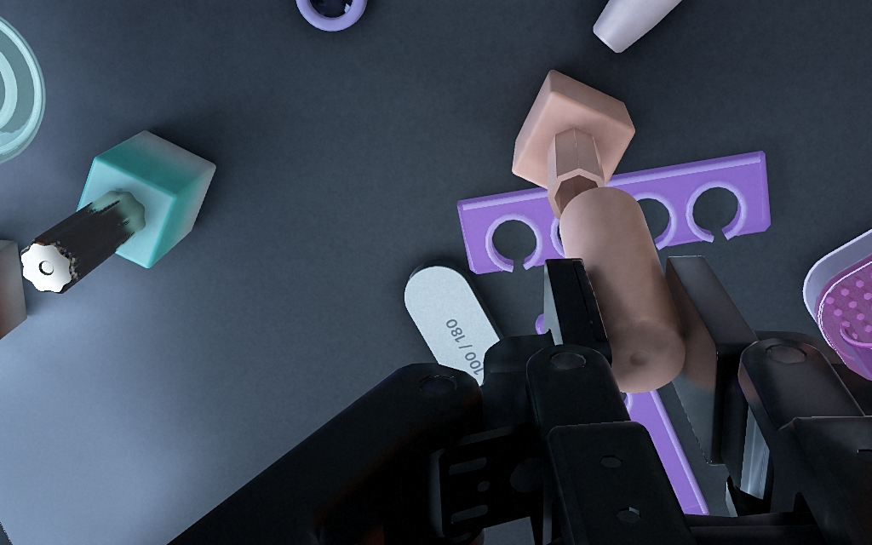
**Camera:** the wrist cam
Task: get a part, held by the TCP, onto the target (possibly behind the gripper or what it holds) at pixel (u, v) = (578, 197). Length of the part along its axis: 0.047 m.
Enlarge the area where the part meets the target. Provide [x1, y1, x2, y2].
[510, 100, 730, 320]
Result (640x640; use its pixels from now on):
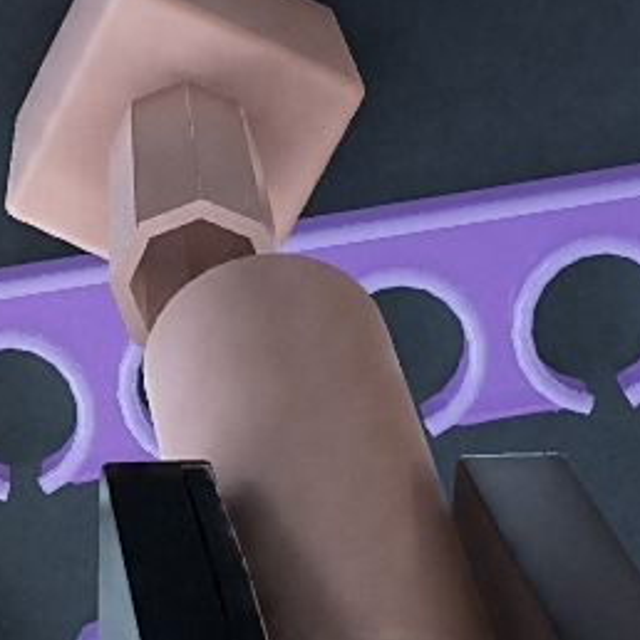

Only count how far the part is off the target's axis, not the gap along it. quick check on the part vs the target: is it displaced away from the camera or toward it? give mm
away from the camera, 2.6 mm

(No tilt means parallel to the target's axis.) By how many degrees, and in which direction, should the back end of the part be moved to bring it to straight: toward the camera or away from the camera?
12°, toward the camera

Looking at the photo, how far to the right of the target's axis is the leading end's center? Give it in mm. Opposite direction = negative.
4.1

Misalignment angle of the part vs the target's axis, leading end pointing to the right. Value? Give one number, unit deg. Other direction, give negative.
-3

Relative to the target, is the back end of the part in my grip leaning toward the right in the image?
Yes

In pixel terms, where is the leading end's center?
(265, 361)

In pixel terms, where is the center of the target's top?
(198, 285)

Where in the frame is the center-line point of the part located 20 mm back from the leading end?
(307, 506)

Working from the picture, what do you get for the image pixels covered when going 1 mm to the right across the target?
13.0

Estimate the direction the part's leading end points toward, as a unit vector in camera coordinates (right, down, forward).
[0.01, -0.53, 0.85]

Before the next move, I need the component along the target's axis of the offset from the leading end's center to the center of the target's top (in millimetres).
13.6 mm

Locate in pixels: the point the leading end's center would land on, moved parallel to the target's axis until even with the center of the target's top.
(255, 307)

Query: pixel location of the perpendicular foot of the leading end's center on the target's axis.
(204, 337)
